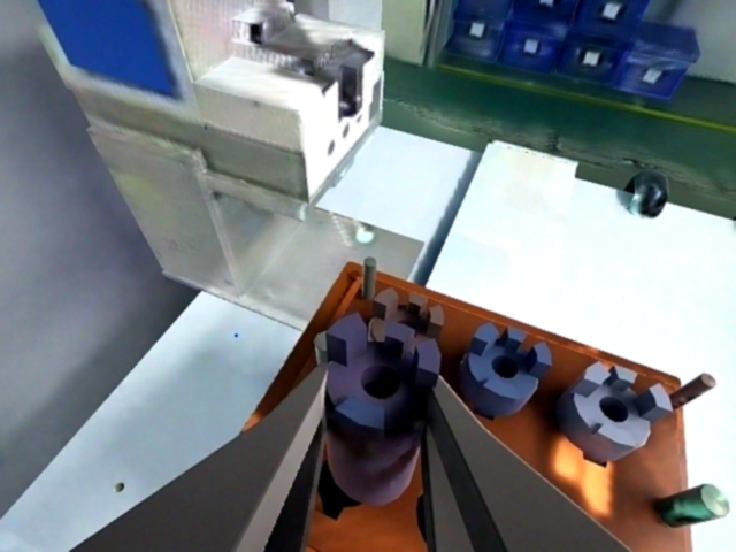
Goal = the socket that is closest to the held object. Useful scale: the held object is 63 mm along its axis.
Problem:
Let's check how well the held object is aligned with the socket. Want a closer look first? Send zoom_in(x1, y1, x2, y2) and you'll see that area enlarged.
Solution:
zoom_in(240, 292, 500, 552)
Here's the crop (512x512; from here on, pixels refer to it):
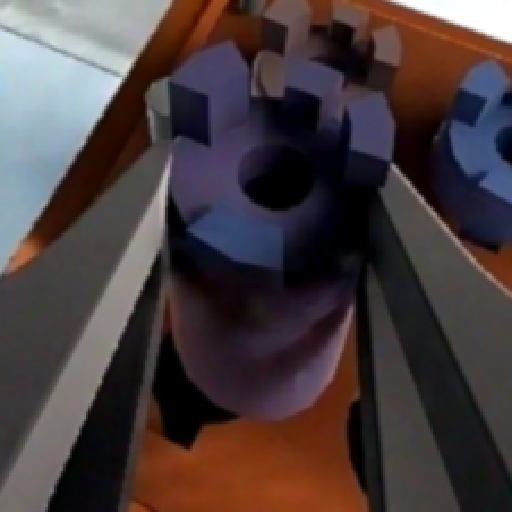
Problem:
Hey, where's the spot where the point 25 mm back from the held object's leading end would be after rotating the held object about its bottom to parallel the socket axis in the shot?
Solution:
(265, 287)
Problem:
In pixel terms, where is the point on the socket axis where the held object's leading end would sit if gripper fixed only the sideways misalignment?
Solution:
(208, 330)
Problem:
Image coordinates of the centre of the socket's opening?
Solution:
(209, 346)
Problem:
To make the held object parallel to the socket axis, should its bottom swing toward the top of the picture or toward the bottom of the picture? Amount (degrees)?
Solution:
up, 7°
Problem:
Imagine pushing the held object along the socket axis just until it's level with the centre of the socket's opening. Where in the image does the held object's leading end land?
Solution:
(255, 349)
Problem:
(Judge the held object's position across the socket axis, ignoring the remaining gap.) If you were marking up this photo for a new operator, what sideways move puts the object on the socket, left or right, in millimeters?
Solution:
Left, 8.7 mm
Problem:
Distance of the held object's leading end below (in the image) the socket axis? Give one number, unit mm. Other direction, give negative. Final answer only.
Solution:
+0.4
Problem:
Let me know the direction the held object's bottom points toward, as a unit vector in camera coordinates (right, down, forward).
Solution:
[-0.02, 0.72, 0.69]
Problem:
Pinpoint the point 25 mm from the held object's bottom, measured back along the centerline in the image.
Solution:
(263, 267)
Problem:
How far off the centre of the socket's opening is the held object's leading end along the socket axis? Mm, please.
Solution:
Can't tell exactly when looking along the axis: about 0 to 17 mm. A side view would help.
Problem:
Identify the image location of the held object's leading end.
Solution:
(258, 333)
